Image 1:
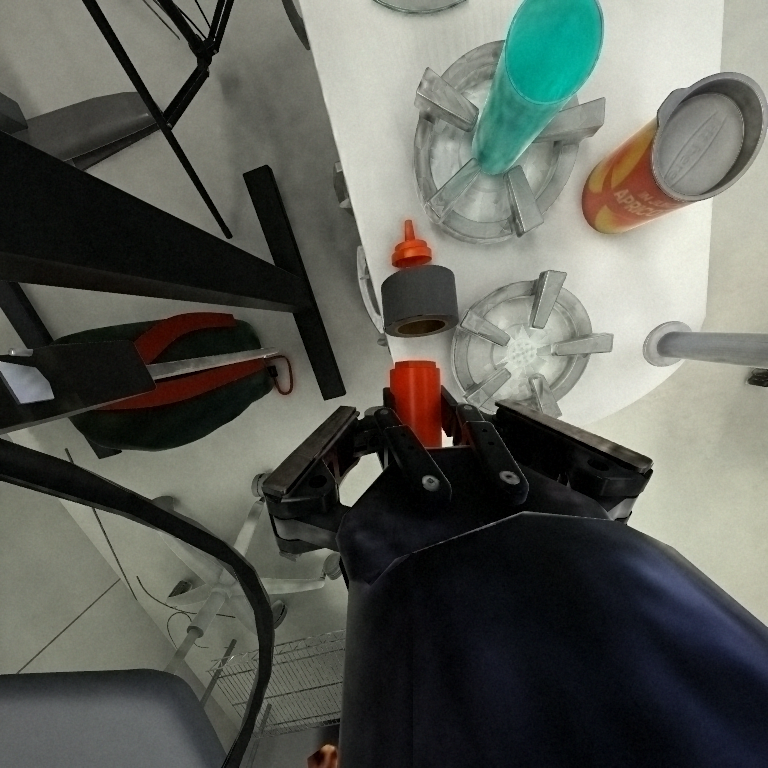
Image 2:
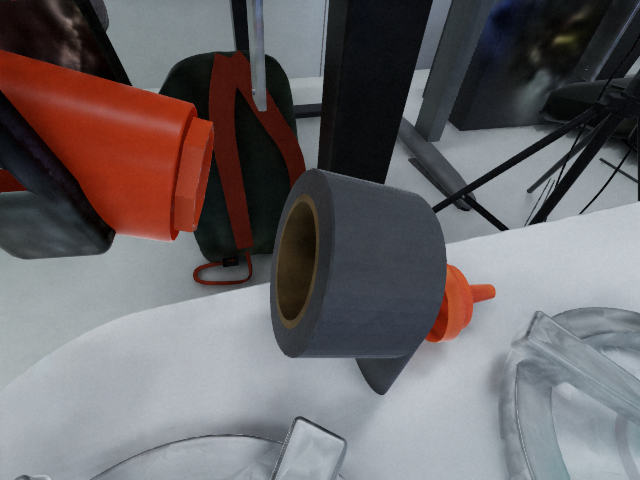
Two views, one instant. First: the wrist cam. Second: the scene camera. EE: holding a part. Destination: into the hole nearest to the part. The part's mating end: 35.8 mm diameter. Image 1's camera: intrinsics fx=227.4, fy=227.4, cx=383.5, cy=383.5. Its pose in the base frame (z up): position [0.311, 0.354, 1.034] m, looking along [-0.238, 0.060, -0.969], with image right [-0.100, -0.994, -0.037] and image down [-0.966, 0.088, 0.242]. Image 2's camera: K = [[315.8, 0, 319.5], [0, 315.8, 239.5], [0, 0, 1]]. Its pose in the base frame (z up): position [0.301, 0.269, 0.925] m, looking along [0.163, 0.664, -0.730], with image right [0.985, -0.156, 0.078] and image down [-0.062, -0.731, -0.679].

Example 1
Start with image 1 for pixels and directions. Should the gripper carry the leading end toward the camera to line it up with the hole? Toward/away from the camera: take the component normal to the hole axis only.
no
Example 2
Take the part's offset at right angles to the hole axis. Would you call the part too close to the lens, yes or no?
Yes
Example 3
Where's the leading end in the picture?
(414, 362)
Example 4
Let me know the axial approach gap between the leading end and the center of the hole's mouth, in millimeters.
29.5
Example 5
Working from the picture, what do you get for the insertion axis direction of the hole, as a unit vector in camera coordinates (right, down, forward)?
[-0.09, -0.99, 0.05]
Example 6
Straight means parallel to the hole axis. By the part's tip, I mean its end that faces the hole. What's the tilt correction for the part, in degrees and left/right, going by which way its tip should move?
5° left
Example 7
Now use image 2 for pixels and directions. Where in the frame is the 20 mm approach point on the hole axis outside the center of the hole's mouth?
(228, 251)
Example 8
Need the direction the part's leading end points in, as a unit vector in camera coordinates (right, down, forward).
[0.94, 0.18, 0.29]
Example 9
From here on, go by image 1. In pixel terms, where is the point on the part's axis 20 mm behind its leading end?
(414, 390)
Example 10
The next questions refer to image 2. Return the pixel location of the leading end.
(203, 179)
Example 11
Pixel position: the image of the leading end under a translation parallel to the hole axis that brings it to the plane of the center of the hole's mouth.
(308, 200)
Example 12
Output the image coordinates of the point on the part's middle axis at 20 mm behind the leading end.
(118, 160)
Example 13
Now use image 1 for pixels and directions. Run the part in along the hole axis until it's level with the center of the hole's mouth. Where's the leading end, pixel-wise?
(410, 322)
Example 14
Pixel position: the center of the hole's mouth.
(421, 327)
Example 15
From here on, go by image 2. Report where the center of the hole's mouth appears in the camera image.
(293, 259)
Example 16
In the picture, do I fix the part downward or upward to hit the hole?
Fix it downward in the picture.
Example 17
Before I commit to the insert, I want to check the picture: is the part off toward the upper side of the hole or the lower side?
It's off toward the upper side in the picture.
